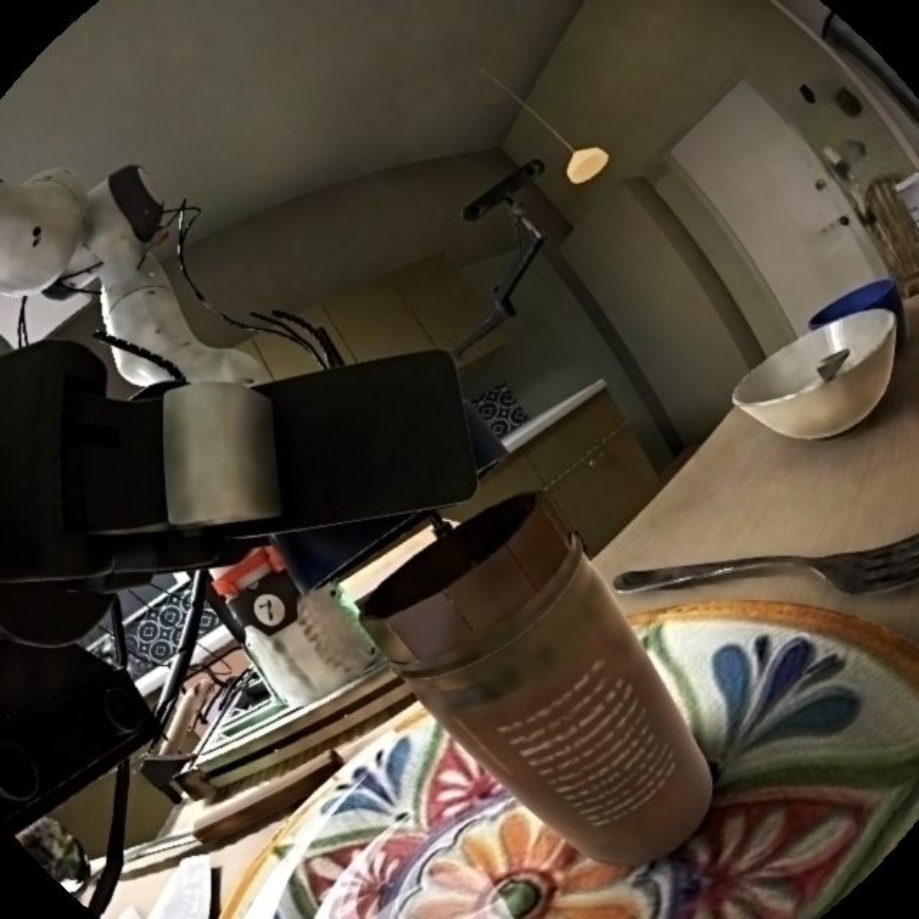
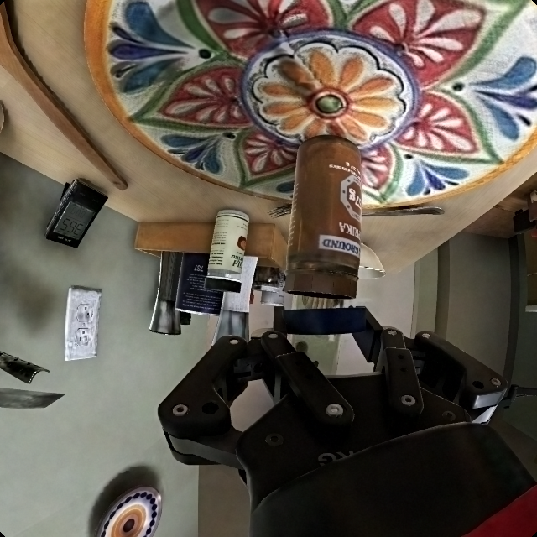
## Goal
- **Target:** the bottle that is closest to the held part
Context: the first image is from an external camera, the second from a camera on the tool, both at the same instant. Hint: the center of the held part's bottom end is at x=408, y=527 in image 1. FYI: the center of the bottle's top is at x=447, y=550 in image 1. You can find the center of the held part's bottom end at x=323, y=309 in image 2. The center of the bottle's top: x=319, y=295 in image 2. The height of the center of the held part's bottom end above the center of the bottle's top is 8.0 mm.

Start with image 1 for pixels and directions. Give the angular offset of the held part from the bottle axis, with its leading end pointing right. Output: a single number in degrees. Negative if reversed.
2

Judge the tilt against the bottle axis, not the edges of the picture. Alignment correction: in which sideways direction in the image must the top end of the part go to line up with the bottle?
Right

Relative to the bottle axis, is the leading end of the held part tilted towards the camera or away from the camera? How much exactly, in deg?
7° towards

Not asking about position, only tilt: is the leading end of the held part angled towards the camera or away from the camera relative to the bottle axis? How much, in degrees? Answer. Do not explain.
7° towards

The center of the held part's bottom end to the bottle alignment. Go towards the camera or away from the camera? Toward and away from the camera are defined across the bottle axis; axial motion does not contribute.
Towards

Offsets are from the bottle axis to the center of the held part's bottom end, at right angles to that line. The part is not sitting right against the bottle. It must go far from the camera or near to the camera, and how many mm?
Near to the camera, by 3.0 mm.
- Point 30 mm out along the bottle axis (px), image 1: x=365, y=424
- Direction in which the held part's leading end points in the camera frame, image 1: [0.58, 0.81, -0.10]
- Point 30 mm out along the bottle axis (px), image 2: x=314, y=344
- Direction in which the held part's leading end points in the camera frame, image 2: [0.00, -0.98, 0.18]
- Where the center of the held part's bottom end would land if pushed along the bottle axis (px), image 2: x=325, y=296
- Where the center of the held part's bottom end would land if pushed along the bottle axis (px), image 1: x=429, y=559
